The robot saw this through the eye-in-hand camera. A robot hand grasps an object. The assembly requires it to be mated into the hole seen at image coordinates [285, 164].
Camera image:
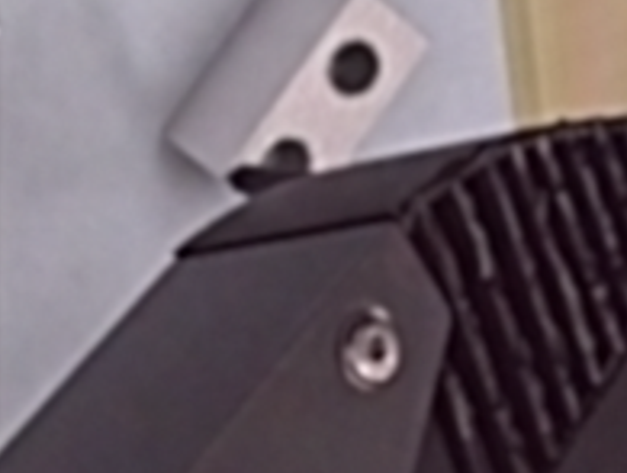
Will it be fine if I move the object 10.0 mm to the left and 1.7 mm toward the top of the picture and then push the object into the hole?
No. That move goes the wrong way. Tilt the object's rear end 3° to the left and 12° toward the bottom of the picture, pivoting on its leading end. Shift the object 10.0 mm to the right and 1.7 mm toward the top of the picture. Then guide it straight in.
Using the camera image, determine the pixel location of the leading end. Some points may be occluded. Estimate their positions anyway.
(236, 178)
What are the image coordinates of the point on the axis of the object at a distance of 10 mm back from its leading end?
(259, 182)
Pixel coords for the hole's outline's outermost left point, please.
(259, 166)
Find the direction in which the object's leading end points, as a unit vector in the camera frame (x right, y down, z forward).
[-0.34, -0.07, 0.94]
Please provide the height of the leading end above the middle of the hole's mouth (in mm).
0.7
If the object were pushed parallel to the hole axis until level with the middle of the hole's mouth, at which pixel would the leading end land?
(235, 177)
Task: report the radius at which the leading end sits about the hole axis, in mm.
10.2
